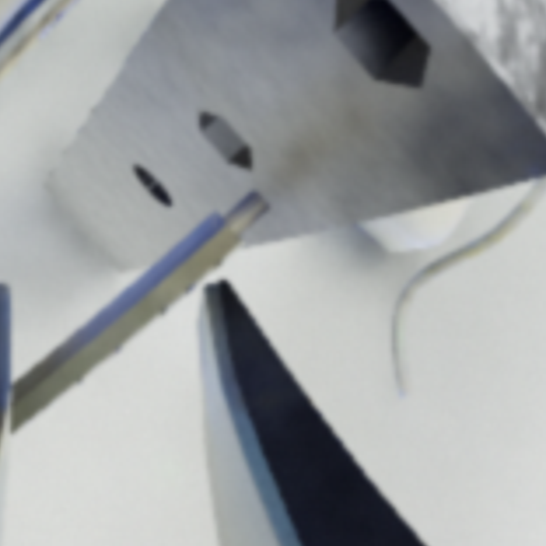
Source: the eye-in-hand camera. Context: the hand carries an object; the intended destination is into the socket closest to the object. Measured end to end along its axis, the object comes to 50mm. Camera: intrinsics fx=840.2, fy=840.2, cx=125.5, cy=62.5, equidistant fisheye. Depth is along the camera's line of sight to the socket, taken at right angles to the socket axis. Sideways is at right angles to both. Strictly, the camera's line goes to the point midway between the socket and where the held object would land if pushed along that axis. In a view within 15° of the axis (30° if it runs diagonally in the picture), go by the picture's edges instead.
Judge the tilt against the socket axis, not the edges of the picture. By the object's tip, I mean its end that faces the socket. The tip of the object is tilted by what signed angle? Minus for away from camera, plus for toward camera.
+18°
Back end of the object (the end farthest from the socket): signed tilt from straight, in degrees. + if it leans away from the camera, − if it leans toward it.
18°
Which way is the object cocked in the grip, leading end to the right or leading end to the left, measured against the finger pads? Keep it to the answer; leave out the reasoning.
right
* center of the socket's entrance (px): (224, 140)
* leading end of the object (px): (262, 198)
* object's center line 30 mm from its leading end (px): (70, 364)
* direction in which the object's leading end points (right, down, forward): [0.74, -0.67, 0.01]
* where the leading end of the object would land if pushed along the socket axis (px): (268, 191)
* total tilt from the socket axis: 18 deg
